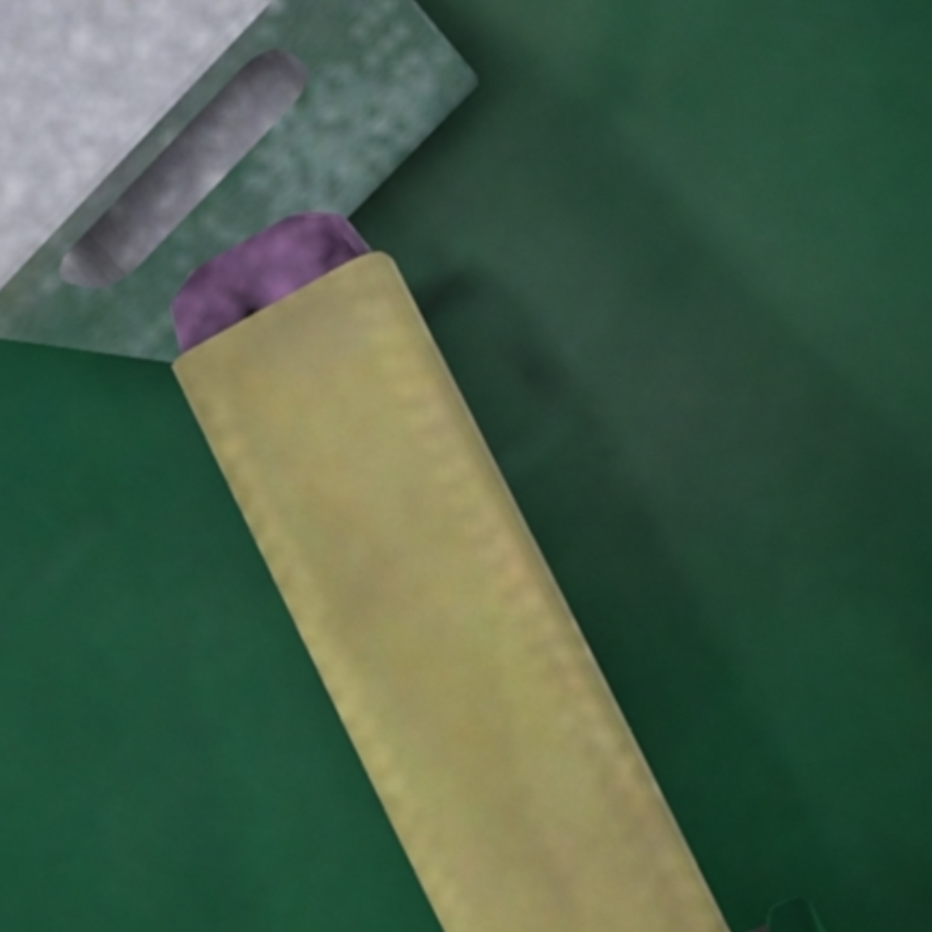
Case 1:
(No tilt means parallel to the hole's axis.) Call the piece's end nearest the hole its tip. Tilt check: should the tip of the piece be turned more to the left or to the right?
left
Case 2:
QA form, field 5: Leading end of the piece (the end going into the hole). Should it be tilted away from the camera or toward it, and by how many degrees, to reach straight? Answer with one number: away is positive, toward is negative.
-2°
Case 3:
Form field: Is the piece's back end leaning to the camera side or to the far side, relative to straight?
The back end leans 2° to the camera side.
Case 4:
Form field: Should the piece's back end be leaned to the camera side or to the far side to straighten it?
The back end should be leaned 2° to the far side.
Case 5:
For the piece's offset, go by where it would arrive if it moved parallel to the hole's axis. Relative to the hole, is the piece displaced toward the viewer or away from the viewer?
Away from the viewer
